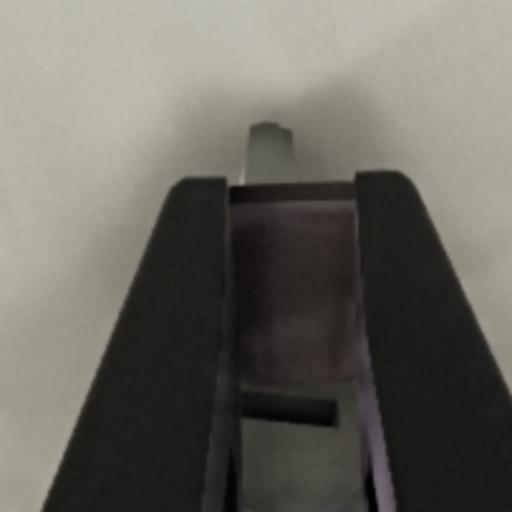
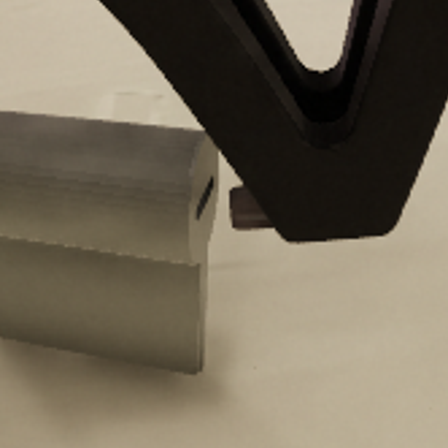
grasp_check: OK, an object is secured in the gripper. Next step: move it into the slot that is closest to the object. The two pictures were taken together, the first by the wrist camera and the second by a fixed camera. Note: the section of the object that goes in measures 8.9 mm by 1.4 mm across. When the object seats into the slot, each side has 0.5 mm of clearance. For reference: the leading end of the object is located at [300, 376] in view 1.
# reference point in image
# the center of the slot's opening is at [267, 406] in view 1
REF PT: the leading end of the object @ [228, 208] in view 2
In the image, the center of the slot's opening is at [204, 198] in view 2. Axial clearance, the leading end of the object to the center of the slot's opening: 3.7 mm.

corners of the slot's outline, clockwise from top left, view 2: [213, 171], [213, 187], [195, 226], [195, 210]
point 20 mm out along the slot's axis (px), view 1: [312, 203]
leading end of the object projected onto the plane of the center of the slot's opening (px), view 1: [292, 410]
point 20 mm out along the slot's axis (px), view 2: [354, 218]
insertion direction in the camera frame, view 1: [-0.12, 0.79, 0.61]

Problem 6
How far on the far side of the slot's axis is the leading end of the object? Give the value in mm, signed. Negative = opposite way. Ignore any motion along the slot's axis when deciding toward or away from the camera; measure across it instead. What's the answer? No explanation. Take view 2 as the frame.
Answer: -2

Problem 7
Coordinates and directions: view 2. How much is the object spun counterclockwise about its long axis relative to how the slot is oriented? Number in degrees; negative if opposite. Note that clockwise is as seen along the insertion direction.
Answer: +1
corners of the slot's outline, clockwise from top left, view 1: [197, 385], [338, 400], [339, 428], [195, 412]

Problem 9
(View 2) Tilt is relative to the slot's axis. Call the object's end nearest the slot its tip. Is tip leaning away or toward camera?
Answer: toward

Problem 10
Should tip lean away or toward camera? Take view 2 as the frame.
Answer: away
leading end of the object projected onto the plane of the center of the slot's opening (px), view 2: [201, 204]

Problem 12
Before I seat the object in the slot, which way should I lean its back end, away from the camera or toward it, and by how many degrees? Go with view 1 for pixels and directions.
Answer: Away from the camera, by 9 degrees.

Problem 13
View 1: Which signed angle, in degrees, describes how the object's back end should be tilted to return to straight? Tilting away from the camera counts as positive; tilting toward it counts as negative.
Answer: +9°
